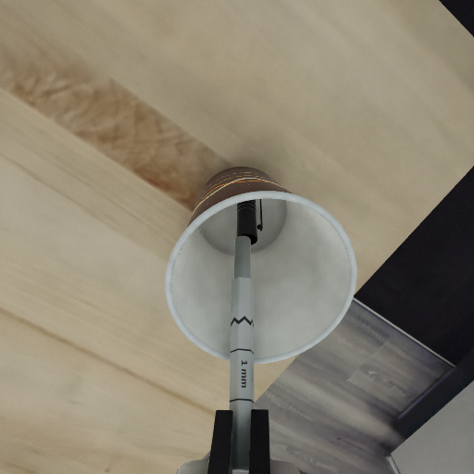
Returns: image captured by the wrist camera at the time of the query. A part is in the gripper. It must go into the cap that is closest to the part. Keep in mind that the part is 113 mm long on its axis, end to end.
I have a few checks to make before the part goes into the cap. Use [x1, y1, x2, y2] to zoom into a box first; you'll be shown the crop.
[190, 200, 290, 300]
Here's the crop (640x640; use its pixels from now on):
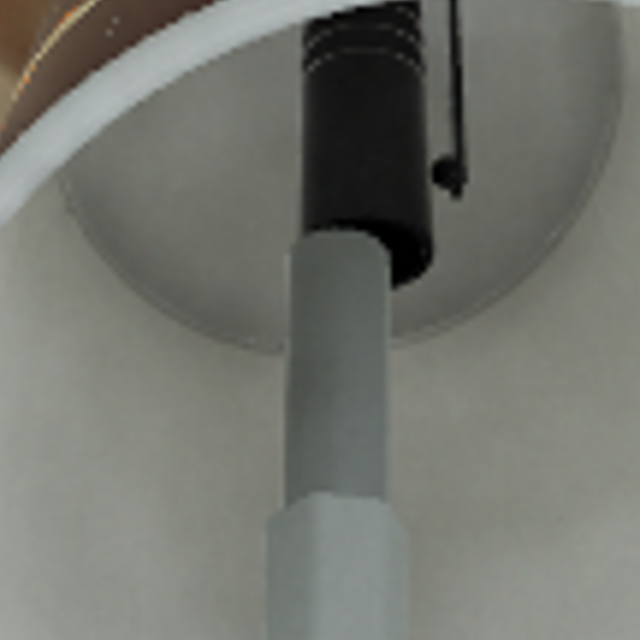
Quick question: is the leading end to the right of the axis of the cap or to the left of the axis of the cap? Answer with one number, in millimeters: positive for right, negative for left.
-2.5
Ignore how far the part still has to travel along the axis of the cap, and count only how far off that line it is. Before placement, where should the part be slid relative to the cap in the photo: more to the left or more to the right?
It should be slid more to the right.
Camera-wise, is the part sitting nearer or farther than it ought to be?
nearer
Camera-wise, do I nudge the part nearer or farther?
farther
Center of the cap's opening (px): (366, 255)
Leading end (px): (337, 258)
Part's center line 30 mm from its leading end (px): (336, 561)
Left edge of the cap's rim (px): (307, 256)
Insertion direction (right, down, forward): [0.00, -0.82, 0.58]
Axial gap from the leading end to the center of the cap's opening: 2.4 mm
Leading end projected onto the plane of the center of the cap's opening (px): (337, 236)
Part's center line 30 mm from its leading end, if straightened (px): (340, 561)
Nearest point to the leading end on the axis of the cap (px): (366, 277)
